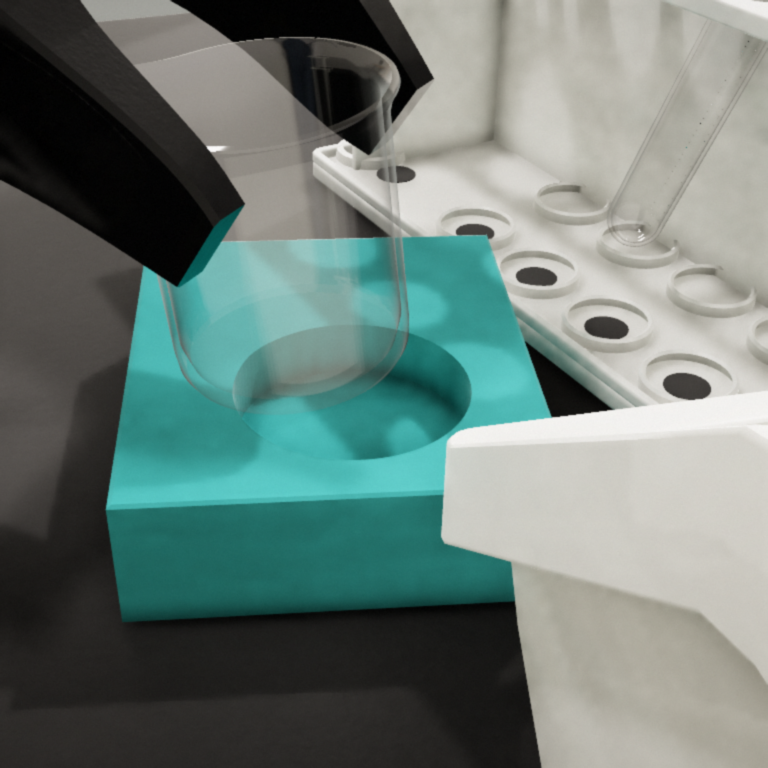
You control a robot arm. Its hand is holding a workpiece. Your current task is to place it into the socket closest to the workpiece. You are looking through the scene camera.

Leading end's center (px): x=295, y=349
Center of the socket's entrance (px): x=351, y=386
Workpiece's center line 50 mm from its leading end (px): x=258, y=115
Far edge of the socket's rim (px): x=348, y=324
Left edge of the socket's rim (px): x=231, y=388
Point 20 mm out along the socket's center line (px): x=352, y=300
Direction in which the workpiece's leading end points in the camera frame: [0.09, 0.81, 0.58]
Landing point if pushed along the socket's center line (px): x=295, y=371
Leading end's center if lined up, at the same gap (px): x=351, y=363
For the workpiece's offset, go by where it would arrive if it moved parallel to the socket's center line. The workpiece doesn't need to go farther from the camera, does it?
No, it doesn't.
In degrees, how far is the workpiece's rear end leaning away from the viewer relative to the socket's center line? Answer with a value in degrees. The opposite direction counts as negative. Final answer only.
-1
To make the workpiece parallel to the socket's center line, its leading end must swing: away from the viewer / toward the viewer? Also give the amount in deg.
Toward, 1°
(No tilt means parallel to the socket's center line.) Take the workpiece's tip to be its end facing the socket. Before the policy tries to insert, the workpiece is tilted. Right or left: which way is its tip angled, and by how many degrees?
Right, 6 degrees
